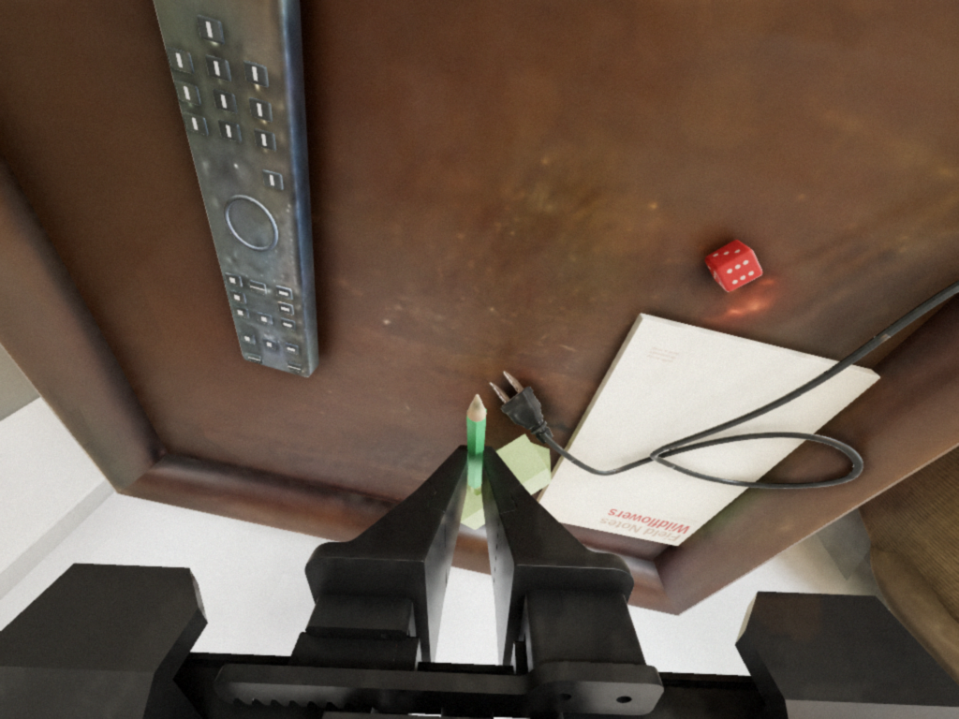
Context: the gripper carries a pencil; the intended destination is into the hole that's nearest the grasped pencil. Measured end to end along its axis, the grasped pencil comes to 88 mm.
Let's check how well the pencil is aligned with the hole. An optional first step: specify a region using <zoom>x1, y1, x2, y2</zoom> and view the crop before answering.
<zoom>420, 440, 520, 540</zoom>
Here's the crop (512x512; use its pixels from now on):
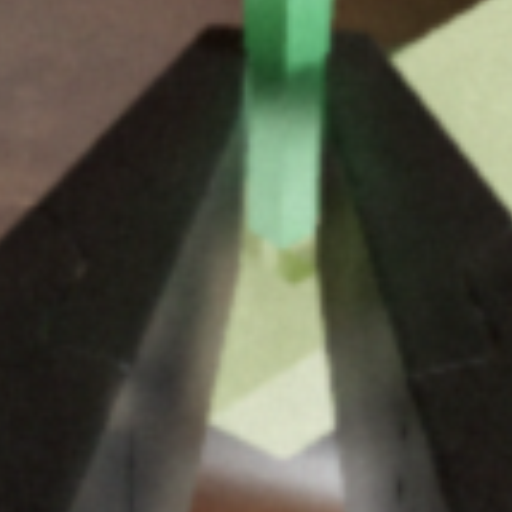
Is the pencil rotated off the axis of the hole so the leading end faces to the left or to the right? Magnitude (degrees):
left, 14.4 deg
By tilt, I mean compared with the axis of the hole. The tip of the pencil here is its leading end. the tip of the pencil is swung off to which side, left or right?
left
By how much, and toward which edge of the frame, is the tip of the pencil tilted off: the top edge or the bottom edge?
4.8° toward the bottom edge
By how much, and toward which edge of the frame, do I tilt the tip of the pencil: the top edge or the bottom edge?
4.8° toward the top edge
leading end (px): (282, 212)
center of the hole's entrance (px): (295, 244)
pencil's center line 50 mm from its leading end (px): (287, 14)
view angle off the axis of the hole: 18.2 deg
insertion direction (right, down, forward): [0.23, 0.52, 0.82]
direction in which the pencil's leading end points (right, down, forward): [-0.02, 0.60, 0.80]
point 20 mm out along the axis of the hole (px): (248, 201)
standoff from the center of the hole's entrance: 13.7 mm
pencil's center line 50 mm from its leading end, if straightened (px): (132, 69)
